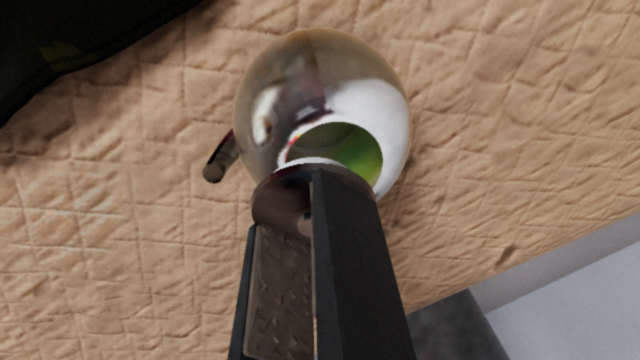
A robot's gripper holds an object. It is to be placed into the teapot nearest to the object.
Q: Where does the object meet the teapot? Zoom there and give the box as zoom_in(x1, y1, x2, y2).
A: zoom_in(160, 50, 450, 340)
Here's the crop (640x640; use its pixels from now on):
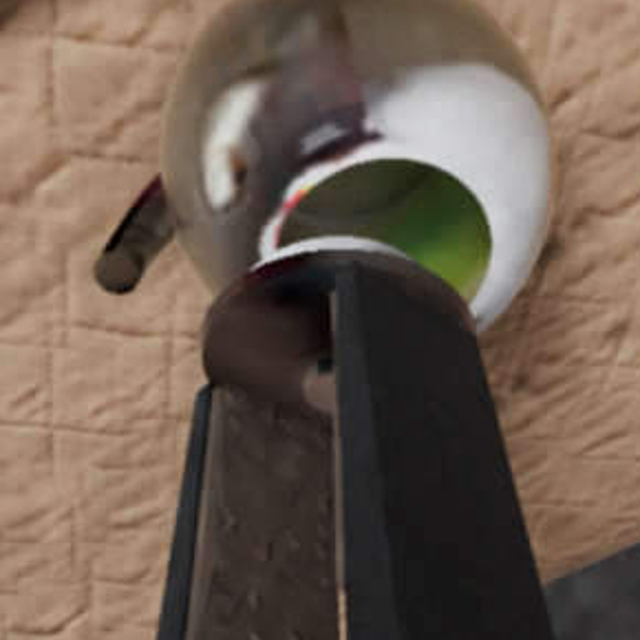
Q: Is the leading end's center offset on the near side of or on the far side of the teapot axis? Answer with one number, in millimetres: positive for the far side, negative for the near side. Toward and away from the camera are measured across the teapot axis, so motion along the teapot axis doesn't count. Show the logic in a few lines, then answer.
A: Leading end at [337, 312], teapot at [384, 259]
Gap along the axis ≈ 9.0 mm
Pushed straight in, it lands at [332, 285]
Its miss has a component of 12.9 px to the far side
Scale that way ≈ 4.68 px/mm
Offset = 12.9 / 4.68 = 2.8 mm
Final answer: 2.8
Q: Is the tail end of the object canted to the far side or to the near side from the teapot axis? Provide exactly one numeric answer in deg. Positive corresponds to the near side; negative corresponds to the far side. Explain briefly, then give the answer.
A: If it were straight, the object would be seen about 34° from end-on
It's seen about 47° from end-on
Its tail end leans 47 - 34 = 13° to the far side, so its leading end points to the near side
Final answer: -13
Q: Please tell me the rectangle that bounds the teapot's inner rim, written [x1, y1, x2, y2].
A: [275, 158, 490, 348]
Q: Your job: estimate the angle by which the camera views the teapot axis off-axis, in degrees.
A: 31 degrees
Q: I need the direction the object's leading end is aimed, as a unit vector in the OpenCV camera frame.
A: [-0.04, -0.71, 0.71]
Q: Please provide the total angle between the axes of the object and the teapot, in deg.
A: 14 degrees
